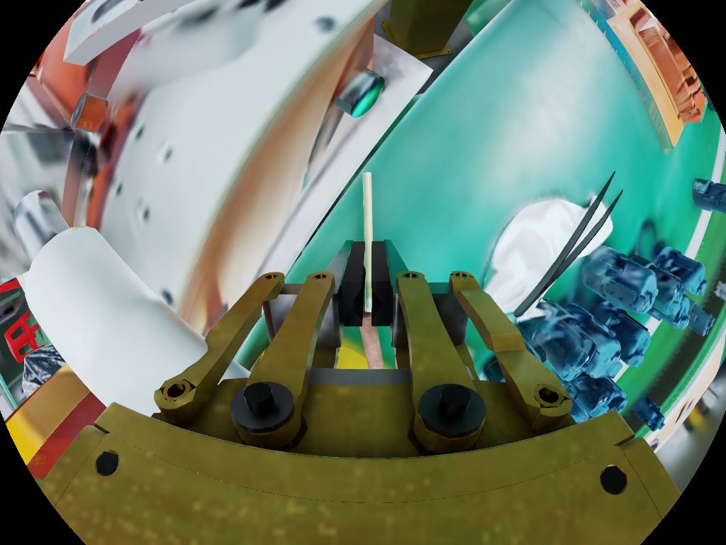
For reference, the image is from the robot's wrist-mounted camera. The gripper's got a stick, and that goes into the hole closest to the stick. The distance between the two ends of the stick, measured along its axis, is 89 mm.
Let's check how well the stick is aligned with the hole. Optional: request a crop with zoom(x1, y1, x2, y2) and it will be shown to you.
zoom(330, 240, 430, 340)
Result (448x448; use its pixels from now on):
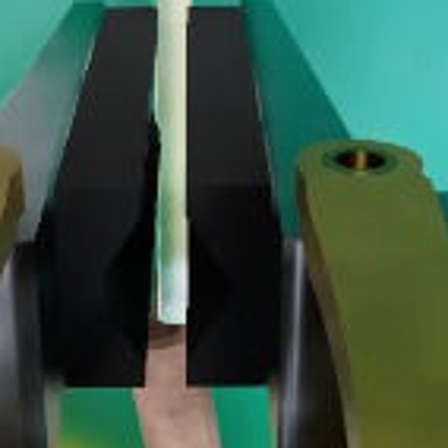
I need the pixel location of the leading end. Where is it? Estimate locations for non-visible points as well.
[177, 318]
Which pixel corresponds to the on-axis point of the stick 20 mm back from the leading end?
[175, 186]
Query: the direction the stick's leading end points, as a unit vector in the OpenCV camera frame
[0.02, 0.98, 0.21]
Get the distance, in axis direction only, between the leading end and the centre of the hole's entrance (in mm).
3
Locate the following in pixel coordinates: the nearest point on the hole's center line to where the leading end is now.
[157, 315]
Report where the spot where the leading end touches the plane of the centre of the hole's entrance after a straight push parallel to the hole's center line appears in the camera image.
[180, 333]
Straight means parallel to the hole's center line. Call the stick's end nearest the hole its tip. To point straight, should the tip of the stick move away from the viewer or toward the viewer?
away
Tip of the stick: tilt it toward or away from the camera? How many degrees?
Away, 6°
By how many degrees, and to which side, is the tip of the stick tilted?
9° to the left
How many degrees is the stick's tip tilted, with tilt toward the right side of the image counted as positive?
-9°
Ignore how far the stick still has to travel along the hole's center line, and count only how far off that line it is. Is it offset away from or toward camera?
Toward
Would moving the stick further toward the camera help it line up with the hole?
No
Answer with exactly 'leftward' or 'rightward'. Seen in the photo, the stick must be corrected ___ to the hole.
leftward
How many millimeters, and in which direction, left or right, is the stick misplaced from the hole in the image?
3 mm, right
